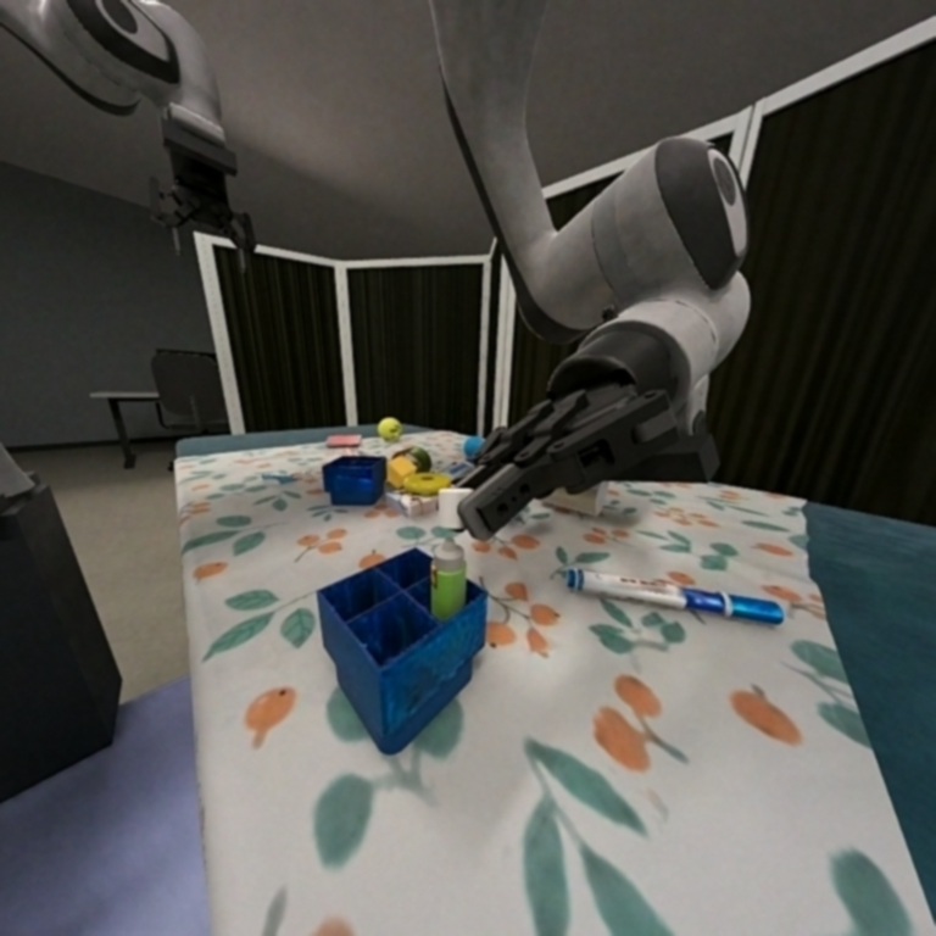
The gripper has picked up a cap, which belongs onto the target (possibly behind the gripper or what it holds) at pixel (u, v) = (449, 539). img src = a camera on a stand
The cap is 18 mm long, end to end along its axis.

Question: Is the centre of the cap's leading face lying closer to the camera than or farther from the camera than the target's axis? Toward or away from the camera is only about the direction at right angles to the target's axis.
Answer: Farther
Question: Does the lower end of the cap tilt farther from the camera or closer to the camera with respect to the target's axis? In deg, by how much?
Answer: 17° closer
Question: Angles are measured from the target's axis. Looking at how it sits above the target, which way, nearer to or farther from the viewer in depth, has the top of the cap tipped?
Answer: Away from the viewer
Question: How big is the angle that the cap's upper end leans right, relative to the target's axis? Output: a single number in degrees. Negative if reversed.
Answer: 0
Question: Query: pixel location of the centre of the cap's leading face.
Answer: (456, 525)
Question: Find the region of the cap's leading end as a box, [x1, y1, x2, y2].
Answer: [438, 522, 473, 528]
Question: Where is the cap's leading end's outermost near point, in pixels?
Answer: (456, 529)
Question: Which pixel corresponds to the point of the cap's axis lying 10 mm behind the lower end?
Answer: (456, 505)
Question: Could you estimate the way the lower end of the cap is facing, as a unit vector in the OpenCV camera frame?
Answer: [-0.01, 1.00, -0.03]
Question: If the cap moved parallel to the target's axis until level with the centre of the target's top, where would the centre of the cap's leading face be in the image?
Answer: (455, 534)
